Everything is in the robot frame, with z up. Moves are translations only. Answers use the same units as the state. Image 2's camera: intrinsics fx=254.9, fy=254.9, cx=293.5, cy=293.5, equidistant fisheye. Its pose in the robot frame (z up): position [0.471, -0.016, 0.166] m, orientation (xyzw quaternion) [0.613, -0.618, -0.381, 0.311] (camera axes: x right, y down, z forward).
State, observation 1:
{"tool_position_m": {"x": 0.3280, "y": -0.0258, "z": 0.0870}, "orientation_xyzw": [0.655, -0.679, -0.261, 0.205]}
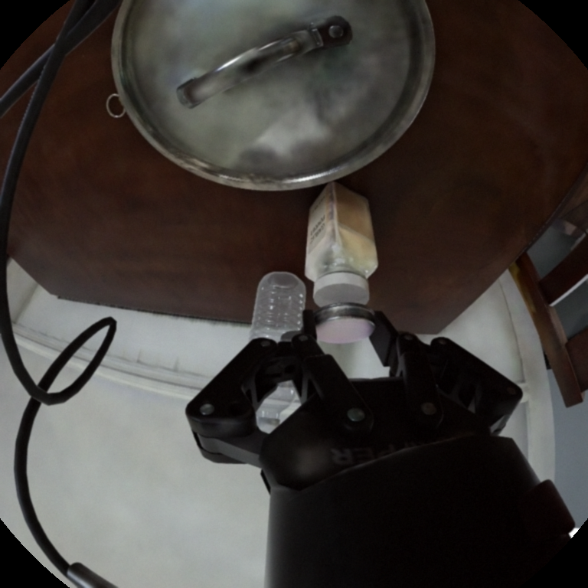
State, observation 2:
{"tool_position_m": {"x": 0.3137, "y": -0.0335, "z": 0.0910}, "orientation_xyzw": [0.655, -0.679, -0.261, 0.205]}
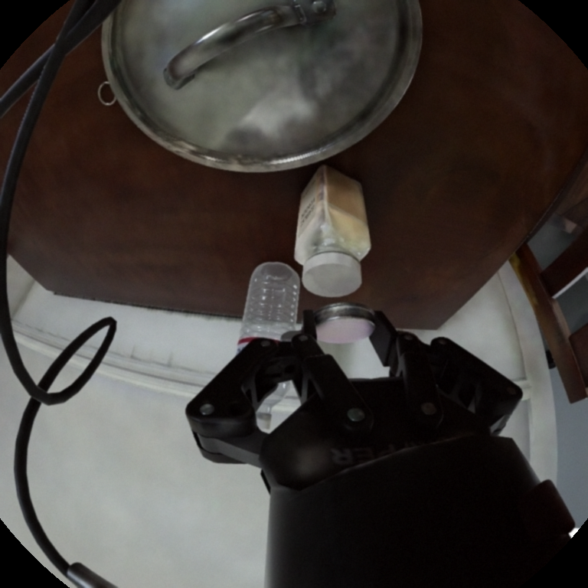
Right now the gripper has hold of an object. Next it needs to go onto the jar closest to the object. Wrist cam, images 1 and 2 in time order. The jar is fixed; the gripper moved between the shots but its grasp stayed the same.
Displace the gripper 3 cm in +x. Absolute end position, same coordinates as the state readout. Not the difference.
{"x": 0.3437, "y": -0.0335, "z": 0.0910}
